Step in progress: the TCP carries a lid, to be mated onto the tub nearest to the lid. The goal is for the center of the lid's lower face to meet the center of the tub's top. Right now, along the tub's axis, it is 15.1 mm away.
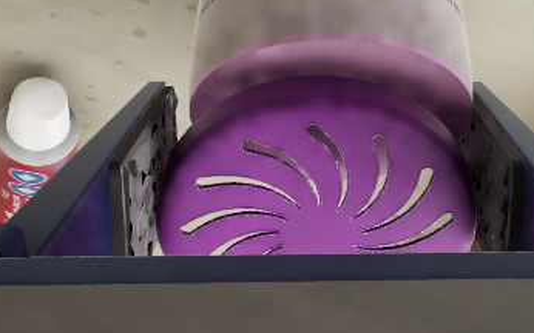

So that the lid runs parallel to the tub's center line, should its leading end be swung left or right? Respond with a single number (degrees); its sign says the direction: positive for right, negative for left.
1
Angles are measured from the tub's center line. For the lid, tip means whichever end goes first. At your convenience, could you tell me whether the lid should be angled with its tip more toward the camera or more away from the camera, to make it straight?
Toward
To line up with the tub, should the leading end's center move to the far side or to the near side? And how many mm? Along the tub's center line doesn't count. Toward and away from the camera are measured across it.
Near side, 8.9 mm
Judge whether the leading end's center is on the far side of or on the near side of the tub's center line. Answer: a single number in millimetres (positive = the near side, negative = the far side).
-8.9
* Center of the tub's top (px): (331, 120)
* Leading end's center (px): (318, 207)
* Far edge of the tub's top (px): (331, 181)
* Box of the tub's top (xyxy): [188, 39, 472, 180]
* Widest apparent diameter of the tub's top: 284 px
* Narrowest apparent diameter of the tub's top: 141 px
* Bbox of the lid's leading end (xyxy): [160, 75, 472, 314]
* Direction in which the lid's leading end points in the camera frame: [-0.05, -0.54, 0.84]
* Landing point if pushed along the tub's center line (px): (318, 141)
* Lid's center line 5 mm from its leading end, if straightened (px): (318, 231)
